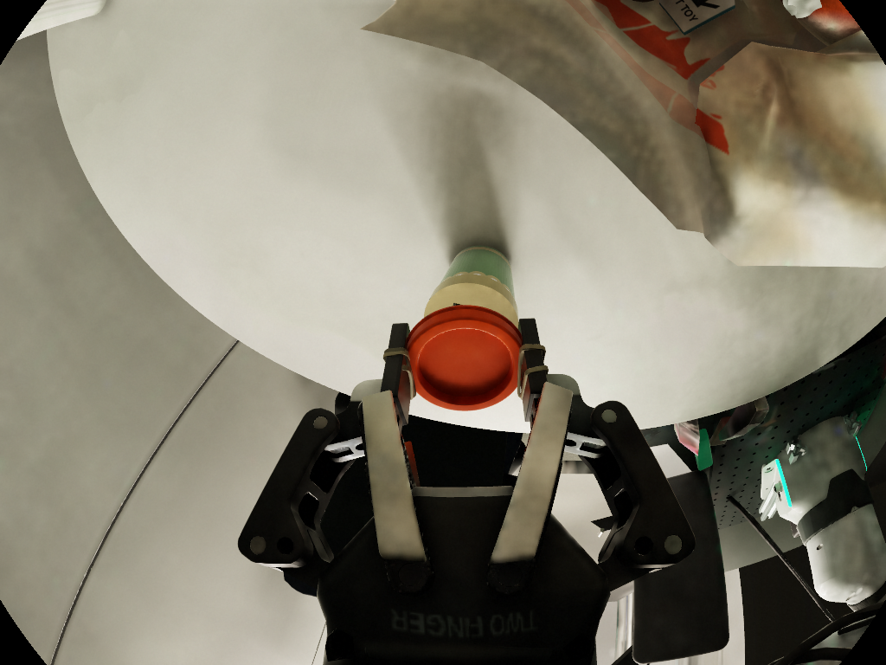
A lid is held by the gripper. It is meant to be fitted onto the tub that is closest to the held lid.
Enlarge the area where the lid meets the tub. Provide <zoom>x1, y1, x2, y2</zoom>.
<zoom>330, 200, 540, 410</zoom>
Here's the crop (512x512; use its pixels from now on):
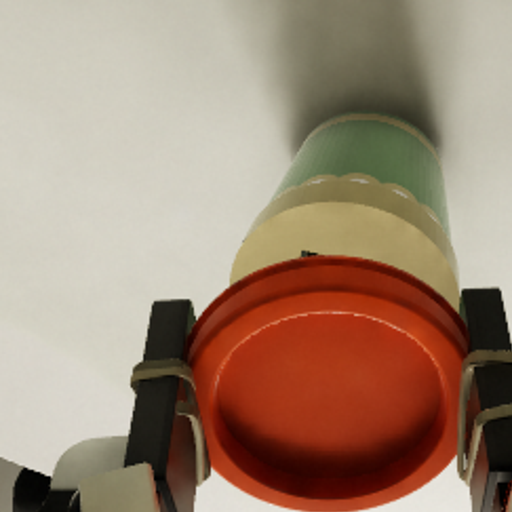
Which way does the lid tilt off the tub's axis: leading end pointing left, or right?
Left
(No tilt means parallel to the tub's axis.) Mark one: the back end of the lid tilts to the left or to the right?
right
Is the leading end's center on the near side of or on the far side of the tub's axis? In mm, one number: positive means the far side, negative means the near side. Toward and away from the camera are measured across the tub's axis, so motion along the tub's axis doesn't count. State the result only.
-3.2
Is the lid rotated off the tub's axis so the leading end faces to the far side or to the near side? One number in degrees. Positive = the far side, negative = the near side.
7
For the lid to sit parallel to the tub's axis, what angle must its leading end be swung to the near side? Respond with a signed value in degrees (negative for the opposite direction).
7
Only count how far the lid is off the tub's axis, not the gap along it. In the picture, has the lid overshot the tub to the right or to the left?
It has overshot to the right.
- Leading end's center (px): (329, 386)
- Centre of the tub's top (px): (343, 301)
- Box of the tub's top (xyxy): [230, 202, 459, 386]
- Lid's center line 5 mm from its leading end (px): (329, 404)
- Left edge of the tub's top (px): (229, 277)
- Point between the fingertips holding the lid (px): (329, 322)
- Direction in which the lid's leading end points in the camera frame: [0.04, -0.55, 0.83]
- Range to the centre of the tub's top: 17.3 cm
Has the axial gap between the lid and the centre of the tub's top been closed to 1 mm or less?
No
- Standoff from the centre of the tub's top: 27.6 mm
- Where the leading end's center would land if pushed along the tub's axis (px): (349, 290)
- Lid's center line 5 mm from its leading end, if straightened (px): (324, 406)
